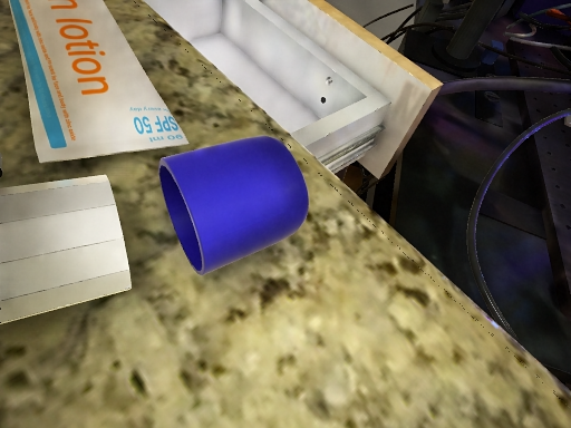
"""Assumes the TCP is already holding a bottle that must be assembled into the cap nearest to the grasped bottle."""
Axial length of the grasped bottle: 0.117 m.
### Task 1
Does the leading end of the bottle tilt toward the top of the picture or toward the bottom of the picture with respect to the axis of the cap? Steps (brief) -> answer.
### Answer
Leading end at (118, 232)
20 mm back along its center line: (33, 250)
If it were straight, that would be at (37, 259)
The difference has a component of 9.7 px toward the top of the picture
At about 3.96 px/mm, that's 9.7 / 3.96 = 2.4 mm
Its back end leans asin(2.4 / 20) = 7° that way, so its leading end points toward the bottom of the picture
Answer: Down
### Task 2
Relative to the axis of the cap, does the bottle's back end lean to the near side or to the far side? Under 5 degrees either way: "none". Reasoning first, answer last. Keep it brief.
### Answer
If it were straight, the bottle would be seen about 89° from end-on
It's seen about 87° from end-on
Its back end leans 89 - 87 = 2° to the near side, so its leading end points to the far side
Answer: none
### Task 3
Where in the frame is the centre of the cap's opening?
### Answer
(180, 219)
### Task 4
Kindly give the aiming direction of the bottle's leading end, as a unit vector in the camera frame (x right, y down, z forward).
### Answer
[0.87, -0.20, 0.46]
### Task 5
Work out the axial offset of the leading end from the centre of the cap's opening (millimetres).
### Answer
17.6
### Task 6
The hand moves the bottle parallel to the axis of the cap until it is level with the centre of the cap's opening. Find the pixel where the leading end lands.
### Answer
(179, 213)
